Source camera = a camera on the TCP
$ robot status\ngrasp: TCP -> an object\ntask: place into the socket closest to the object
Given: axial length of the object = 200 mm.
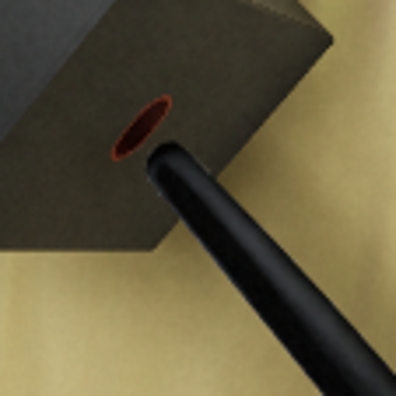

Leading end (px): [154, 150]
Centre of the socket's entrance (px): [141, 128]
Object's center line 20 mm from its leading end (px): [292, 312]
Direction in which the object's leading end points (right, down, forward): [-0.63, -0.74, 0.22]
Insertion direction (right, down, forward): [-0.68, -0.71, 0.20]
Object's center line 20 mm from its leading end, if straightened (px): [302, 304]
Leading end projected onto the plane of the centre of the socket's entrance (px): [114, 107]

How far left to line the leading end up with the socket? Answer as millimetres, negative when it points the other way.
-0.5

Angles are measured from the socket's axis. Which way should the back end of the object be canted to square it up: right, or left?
It should be canted right.

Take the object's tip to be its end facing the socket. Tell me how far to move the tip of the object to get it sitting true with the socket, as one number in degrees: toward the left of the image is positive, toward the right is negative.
3.3°

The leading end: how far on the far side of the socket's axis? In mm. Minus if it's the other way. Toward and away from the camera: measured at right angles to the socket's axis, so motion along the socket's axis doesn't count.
-7.9

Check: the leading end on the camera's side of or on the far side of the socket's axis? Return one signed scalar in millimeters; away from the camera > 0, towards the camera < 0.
-7.9
